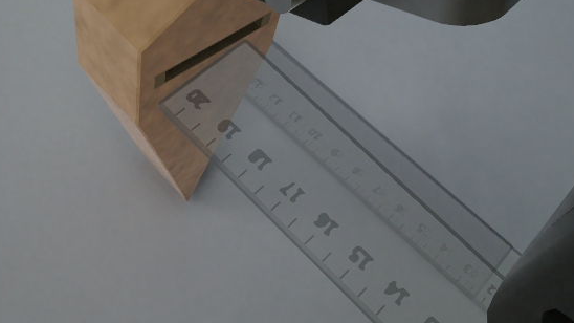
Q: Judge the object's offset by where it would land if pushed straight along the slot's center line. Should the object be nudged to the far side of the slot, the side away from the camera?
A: No

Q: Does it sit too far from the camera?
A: Yes.

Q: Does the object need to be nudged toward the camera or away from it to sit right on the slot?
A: Toward it

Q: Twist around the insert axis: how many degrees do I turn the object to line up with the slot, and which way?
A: 8°, clockwise

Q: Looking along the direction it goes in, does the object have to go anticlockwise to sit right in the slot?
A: No

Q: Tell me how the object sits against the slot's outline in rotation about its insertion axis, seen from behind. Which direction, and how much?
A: Counterclockwise, 8 degrees

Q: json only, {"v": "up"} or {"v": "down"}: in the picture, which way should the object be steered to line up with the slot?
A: {"v": "up"}

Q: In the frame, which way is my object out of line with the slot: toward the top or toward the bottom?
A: bottom

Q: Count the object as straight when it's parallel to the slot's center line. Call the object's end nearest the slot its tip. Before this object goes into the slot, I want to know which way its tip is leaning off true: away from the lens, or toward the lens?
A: Toward the lens

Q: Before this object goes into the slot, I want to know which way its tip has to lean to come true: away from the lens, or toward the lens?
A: Away from the lens

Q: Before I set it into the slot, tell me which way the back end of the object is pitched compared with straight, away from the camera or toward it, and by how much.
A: Away from the camera by 4°
